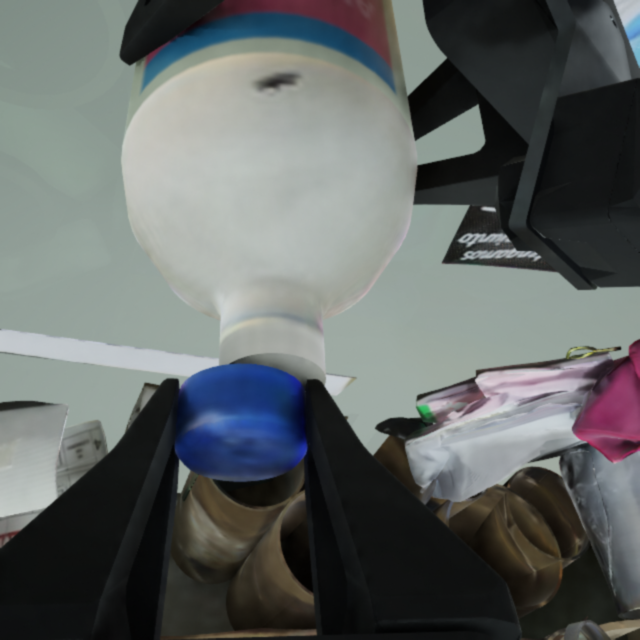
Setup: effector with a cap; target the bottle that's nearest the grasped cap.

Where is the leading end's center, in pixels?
(242, 396)
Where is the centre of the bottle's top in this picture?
(272, 381)
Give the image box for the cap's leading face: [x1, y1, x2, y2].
[179, 363, 305, 424]
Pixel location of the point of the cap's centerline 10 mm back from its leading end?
(241, 436)
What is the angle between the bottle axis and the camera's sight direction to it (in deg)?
60
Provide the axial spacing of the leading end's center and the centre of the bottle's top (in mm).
2.1
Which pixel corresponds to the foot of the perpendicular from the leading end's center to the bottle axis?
(272, 389)
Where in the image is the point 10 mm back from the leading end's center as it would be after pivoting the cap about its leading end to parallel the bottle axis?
(242, 436)
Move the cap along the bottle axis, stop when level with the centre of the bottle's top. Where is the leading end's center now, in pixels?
(242, 388)
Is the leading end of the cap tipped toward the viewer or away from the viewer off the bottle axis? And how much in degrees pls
0°
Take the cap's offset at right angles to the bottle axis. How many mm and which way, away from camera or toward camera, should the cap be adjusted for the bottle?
2.9 mm toward the camera.
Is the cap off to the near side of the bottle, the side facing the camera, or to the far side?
far
